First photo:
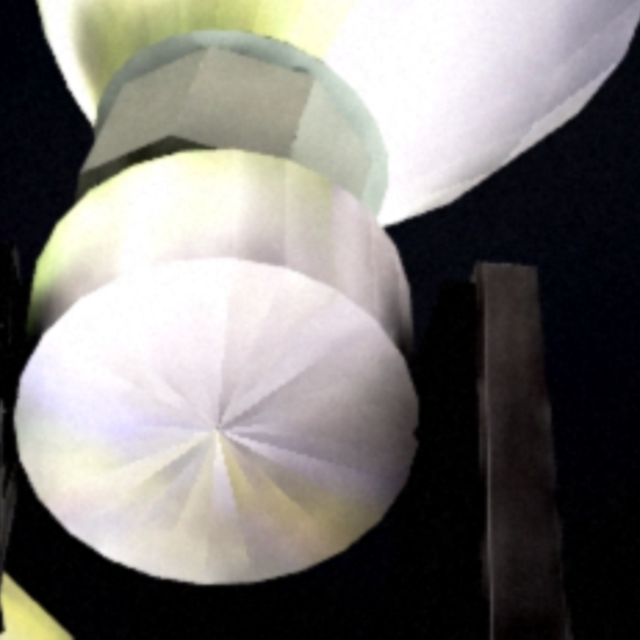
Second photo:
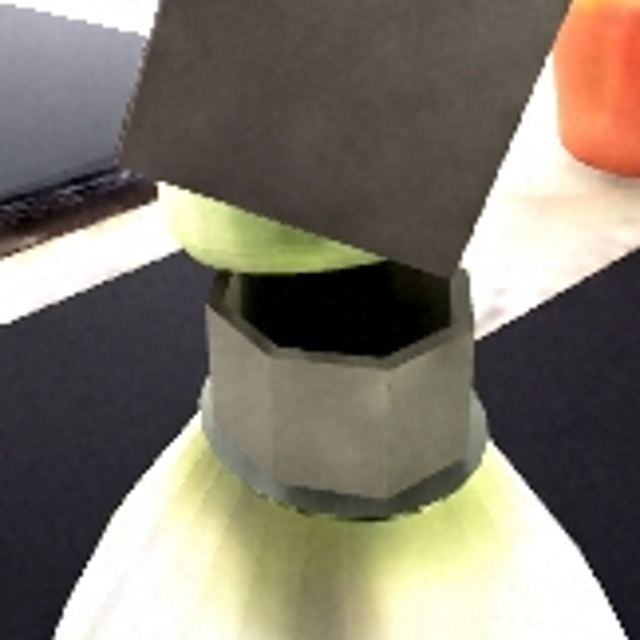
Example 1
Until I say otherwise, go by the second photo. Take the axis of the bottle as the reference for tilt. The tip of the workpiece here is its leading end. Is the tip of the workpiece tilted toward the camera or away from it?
toward

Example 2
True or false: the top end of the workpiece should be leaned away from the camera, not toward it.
False

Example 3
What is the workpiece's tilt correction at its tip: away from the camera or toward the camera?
The tip needs 11.5° away from the camera.

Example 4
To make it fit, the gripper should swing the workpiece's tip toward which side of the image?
Left

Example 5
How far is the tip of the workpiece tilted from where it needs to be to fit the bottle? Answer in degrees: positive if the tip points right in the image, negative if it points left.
+9.9°

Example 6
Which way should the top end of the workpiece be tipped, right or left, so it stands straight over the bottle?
It should be tipped right.

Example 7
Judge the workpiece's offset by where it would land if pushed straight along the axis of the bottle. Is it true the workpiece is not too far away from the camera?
No

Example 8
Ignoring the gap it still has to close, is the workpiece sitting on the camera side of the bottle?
No

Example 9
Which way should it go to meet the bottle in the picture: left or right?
Right

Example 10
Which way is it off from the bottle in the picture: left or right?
Left
